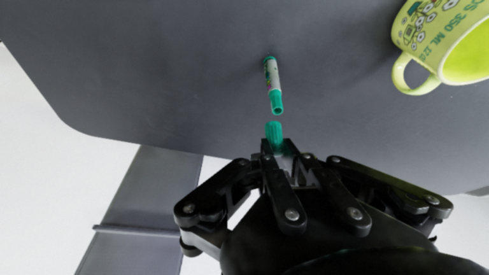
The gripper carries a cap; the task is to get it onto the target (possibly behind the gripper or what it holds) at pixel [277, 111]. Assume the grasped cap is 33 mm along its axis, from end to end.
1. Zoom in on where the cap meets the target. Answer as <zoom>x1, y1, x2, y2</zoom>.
<zoom>230, 80, 330, 180</zoom>
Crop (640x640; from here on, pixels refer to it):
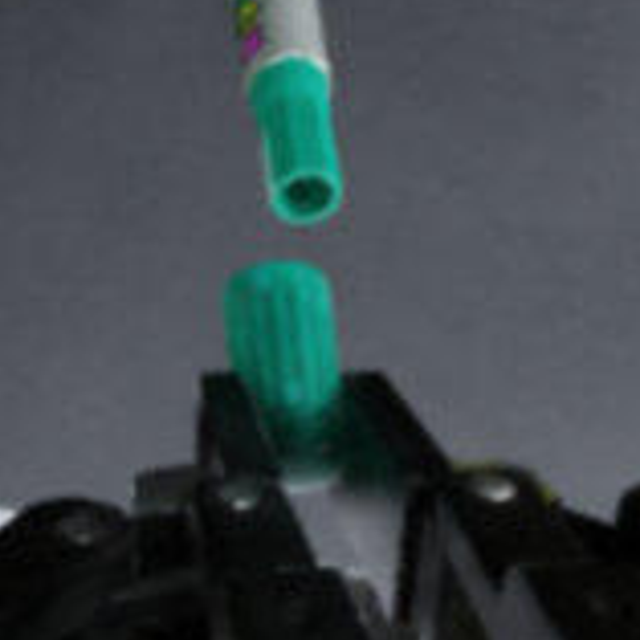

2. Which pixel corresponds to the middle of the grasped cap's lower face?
[273, 291]

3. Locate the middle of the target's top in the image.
[306, 197]

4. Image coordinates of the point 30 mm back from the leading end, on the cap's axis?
[295, 459]

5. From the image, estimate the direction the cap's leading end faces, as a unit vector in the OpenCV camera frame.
[-0.02, -0.85, 0.52]

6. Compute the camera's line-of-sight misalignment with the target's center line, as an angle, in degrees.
42.2°

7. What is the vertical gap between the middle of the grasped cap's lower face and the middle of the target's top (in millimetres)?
26.0 mm

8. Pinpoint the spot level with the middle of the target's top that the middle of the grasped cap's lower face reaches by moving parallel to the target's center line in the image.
[260, 184]

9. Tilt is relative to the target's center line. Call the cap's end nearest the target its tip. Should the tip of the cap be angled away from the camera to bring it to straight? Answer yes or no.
yes

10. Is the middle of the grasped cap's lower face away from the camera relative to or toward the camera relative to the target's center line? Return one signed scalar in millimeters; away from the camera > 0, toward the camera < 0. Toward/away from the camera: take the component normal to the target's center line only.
-4.8

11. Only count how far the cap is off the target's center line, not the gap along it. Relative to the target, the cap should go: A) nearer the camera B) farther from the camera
B

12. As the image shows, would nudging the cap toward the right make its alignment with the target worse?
No

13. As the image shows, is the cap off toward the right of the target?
No

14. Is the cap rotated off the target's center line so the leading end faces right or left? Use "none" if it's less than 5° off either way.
none
